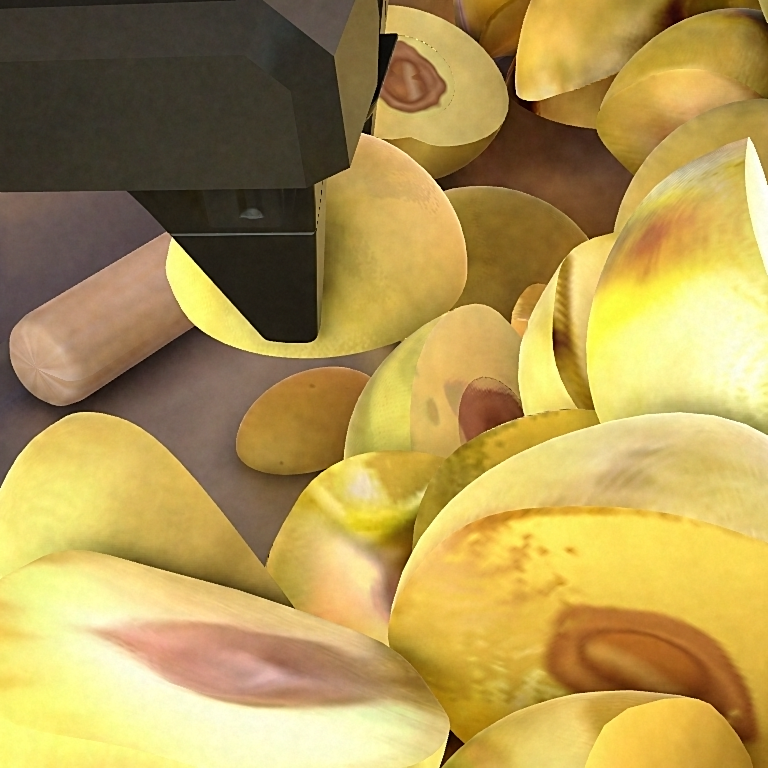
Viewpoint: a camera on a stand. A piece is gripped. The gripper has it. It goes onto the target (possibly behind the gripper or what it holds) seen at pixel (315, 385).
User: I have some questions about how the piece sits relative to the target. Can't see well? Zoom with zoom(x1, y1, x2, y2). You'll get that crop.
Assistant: zoom(80, 80, 510, 510)
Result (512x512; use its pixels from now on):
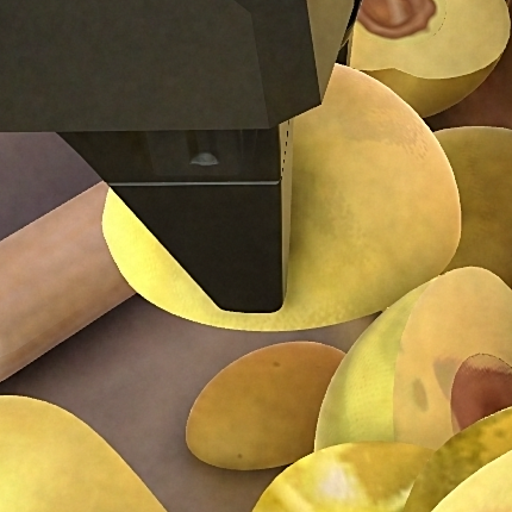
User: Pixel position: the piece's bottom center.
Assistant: (285, 226)
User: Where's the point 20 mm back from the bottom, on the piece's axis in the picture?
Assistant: (295, 133)
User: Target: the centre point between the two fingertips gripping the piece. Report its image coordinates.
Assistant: (281, 205)
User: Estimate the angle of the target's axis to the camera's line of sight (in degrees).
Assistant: 55.4°
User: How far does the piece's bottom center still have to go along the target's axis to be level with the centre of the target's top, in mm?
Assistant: 32.4 mm
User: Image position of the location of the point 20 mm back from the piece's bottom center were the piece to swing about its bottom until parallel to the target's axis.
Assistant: (287, 129)
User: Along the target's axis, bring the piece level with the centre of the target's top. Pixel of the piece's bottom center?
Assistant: (282, 372)
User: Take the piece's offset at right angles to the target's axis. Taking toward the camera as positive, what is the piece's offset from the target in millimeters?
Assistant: 3.1 mm
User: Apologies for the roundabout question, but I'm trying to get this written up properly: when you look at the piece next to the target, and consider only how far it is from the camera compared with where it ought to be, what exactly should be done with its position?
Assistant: Move it farther from the camera
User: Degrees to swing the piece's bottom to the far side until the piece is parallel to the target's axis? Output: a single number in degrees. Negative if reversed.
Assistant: -3.6
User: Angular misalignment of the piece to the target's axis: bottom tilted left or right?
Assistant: left
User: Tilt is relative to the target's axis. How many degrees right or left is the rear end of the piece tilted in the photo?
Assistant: 4.1° right.
